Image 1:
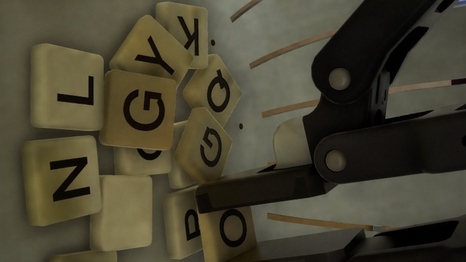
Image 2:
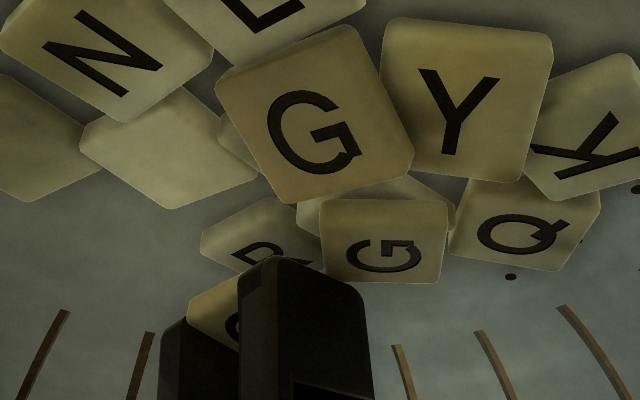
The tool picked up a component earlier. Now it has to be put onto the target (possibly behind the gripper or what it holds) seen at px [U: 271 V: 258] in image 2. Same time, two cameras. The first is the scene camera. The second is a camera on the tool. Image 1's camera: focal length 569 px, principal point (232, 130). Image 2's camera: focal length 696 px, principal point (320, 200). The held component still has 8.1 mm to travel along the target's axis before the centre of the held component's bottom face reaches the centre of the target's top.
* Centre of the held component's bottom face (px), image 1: (222, 228)
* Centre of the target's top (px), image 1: (196, 221)
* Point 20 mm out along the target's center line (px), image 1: (253, 223)
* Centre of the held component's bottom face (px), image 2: (264, 308)
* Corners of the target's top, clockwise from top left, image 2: (194, 253), (268, 216), (349, 263), (274, 292)
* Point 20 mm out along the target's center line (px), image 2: (258, 370)
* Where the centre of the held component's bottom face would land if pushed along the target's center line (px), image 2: (269, 266)
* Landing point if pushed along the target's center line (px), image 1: (200, 227)

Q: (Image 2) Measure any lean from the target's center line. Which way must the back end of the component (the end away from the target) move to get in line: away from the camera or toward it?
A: Away from the camera

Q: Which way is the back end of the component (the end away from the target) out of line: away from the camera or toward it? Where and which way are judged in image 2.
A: Toward it

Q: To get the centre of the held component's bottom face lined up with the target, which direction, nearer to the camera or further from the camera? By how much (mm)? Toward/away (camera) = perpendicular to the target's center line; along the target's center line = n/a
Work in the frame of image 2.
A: Nearer, 2.9 mm

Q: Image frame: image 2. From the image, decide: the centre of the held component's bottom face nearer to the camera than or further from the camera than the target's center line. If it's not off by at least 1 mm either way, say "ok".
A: Further

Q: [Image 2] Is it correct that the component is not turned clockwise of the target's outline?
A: No

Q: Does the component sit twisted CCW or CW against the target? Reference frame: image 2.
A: It sits twisted 4° CW.

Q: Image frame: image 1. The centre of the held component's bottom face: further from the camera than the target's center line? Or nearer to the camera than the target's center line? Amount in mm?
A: Further, 2.2 mm

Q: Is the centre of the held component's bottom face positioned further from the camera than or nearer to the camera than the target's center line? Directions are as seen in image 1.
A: Further
